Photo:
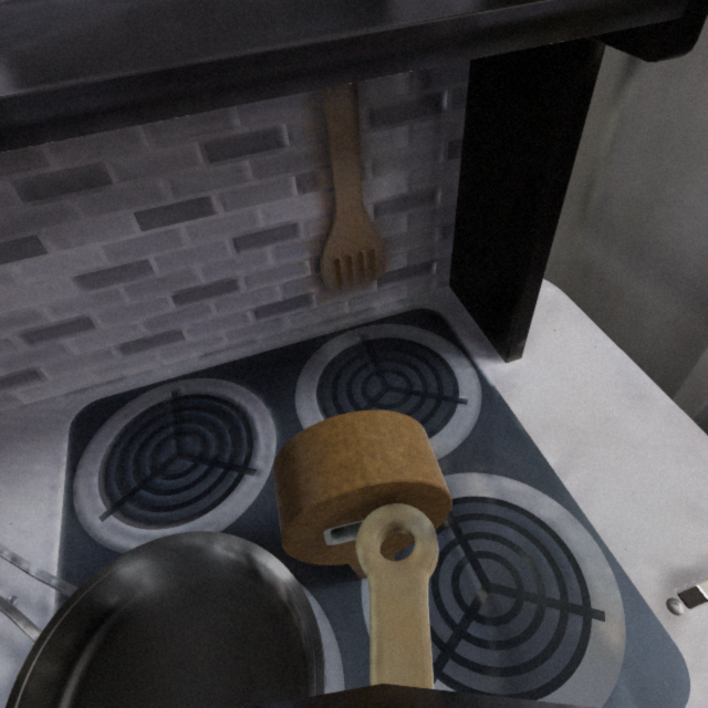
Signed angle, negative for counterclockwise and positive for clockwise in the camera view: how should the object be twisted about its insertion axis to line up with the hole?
7°

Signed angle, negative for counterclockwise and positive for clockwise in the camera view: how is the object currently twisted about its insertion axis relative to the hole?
-7°

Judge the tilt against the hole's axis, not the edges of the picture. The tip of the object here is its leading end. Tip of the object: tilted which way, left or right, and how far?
14° to the right

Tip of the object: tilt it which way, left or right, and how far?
14° to the left

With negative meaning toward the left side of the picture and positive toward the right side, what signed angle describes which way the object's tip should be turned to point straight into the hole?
-14°

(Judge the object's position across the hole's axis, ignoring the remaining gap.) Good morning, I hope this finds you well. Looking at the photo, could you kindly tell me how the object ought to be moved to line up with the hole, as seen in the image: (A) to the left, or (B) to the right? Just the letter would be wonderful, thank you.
A

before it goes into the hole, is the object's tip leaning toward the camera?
no

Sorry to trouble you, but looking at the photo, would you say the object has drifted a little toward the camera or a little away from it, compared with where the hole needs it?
toward

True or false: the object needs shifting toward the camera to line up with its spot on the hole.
False

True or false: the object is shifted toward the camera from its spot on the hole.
True
